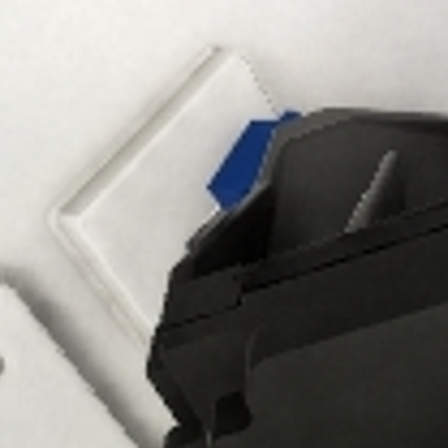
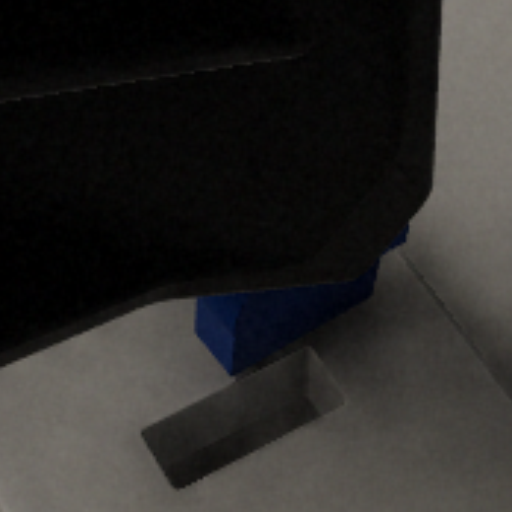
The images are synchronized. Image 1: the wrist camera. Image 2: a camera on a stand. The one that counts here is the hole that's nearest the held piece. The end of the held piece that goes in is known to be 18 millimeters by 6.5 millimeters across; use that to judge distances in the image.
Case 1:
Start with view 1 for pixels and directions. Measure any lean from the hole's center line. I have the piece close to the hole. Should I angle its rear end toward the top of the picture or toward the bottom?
Bottom
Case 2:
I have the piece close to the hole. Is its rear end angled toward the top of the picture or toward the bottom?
Top
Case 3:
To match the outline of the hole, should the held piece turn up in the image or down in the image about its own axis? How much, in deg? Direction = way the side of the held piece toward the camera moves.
up, 6 deg
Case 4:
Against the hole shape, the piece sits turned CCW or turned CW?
CCW
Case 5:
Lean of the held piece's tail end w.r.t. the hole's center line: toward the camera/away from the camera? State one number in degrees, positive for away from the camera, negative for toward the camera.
3
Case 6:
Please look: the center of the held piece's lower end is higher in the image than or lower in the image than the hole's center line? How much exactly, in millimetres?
higher, 12.0 mm
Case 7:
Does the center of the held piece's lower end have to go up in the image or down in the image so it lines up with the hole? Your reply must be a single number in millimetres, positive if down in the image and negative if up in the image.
12.0
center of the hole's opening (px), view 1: x=225, y=223
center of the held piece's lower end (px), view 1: x=237, y=163
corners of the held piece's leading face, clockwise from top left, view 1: x=250, y=119, x=266, y=141, x=223, y=209, x=206, y=187
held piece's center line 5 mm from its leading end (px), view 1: x=255, y=164
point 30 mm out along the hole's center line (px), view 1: x=336, y=248
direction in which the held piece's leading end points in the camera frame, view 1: [-0.69, 0.05, 0.73]
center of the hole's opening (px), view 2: x=244, y=416
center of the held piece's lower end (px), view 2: x=284, y=313
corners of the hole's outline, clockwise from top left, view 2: x=139, y=430, x=309, y=344, x=348, y=401, x=175, y=491
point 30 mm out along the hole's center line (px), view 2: x=239, y=235
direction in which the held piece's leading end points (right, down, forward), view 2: [-0.07, 0.51, 0.86]
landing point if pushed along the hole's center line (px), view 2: x=284, y=318
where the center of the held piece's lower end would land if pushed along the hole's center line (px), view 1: x=234, y=163
